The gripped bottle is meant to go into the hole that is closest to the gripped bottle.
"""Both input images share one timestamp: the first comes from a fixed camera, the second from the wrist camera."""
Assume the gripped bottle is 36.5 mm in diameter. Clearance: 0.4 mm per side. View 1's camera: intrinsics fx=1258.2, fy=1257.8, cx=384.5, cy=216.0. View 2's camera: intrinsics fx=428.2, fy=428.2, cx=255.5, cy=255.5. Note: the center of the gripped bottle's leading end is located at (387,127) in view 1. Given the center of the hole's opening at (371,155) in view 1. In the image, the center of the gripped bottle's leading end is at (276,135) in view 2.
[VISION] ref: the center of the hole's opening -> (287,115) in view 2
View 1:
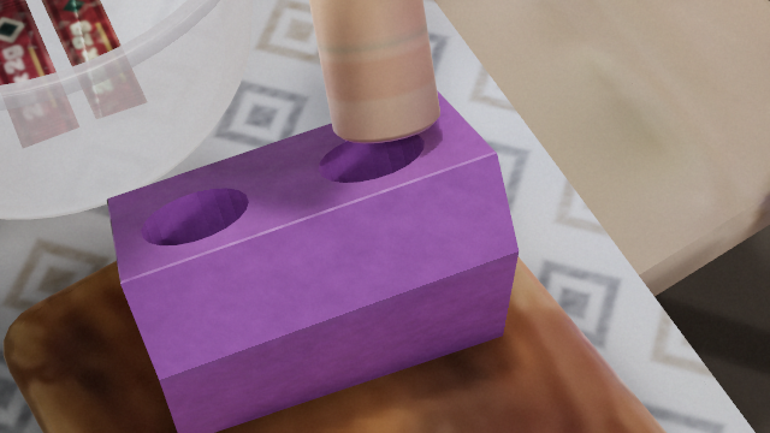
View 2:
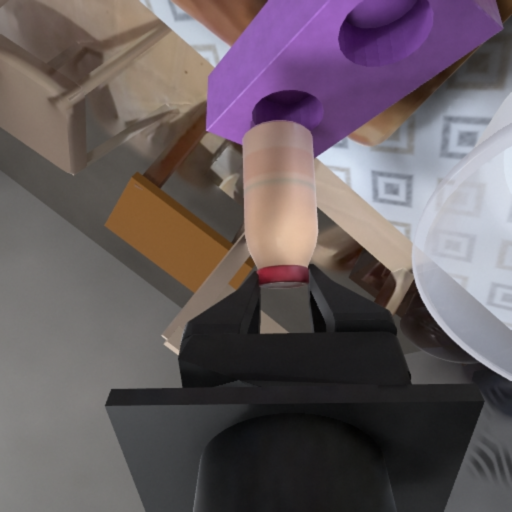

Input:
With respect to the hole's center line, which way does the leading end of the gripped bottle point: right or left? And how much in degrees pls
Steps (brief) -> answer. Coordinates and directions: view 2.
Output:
Leading end at (276,135)
50 mm back along its center line: (280,226)
If it were straight, that would be at (279,221)
The difference has a component of 1.1 px right
At about 2.01 px/mm, that's 1.1 / 2.01 = 0.5 mm
Its rear end leans asin(0.5 / 50) = 1° that way, so its leading end points left
=> 1° left

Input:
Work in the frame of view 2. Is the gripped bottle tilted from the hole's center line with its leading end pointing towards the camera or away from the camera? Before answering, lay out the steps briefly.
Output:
If it were straight, the gripped bottle would be seen about 54° from end-on
It's seen about 62° from end-on
Its rear end leans 62 - 54 = 8° away from the camera, so its leading end points towards the camera
=> Towards

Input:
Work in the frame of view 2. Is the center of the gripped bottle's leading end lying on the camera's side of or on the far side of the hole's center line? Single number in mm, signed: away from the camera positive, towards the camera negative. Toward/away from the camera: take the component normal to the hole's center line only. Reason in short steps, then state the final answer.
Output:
View 2: leading end at (276,135), hole at (287,115)
View 1: leading end at (387,127), hole at (371,155)
Let g be the gap along the axis, d the offset away from view 2's camera, and s the offset to the right in view 2
s ≈ -6.0 mm
In view 2 it looks 9.8 mm out along the axis: 0.78 g + 0.62 d + 0.01 s = 9.8
In view 1 it looks 8.1 mm across the axis (right is positive): 0.67 d - 0.74 s = 8.1
Solving: g = 8.3 mm, d = 5.5 mm
=> 5.5
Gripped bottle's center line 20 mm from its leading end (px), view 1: (378,71)
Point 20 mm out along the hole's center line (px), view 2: (289,147)
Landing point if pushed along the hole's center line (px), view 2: (276,122)
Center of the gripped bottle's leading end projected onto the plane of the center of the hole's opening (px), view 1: (393,149)

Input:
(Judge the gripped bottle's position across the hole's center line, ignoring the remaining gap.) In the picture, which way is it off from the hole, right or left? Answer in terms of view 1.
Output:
right

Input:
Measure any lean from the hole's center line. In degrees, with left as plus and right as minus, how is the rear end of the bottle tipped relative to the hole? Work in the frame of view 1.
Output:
-5°
